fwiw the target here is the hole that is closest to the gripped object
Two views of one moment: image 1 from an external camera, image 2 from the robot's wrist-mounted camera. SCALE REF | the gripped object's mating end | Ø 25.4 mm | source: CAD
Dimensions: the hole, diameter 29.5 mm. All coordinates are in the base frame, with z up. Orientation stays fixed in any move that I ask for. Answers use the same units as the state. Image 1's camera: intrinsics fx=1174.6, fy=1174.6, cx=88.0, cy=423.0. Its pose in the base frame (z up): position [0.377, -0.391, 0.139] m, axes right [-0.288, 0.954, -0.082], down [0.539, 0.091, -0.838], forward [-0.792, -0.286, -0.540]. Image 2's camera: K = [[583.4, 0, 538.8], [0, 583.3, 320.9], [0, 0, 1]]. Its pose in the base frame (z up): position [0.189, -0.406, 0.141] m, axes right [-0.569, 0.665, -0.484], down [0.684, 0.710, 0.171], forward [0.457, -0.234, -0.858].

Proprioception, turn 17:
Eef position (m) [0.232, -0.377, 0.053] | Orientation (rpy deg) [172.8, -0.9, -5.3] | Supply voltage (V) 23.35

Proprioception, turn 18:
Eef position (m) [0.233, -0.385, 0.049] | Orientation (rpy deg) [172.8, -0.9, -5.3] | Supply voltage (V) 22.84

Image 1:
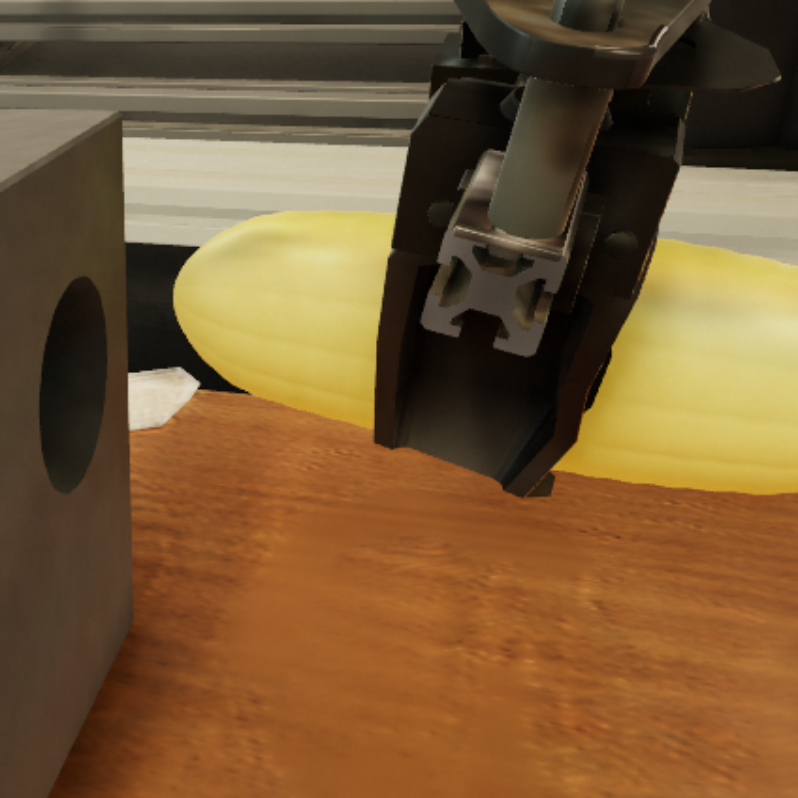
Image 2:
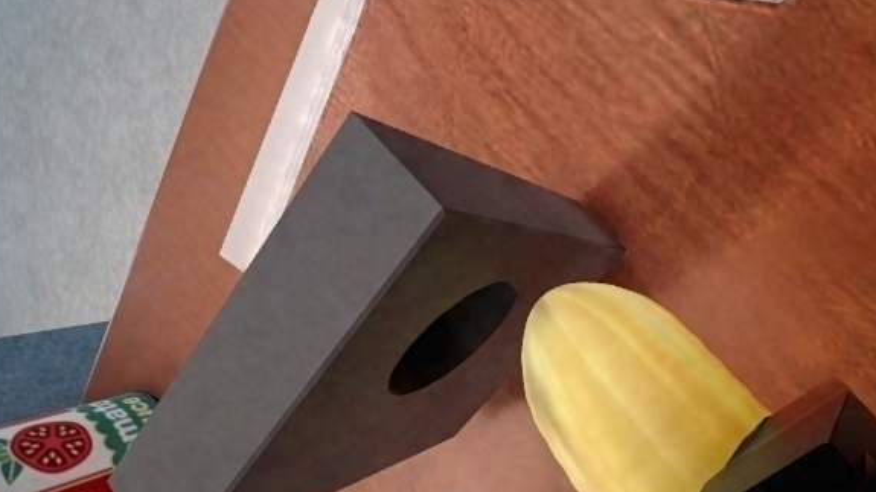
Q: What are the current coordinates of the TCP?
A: [0.233, -0.385, 0.049]
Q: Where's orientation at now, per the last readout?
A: [172.8, -0.9, -5.3]
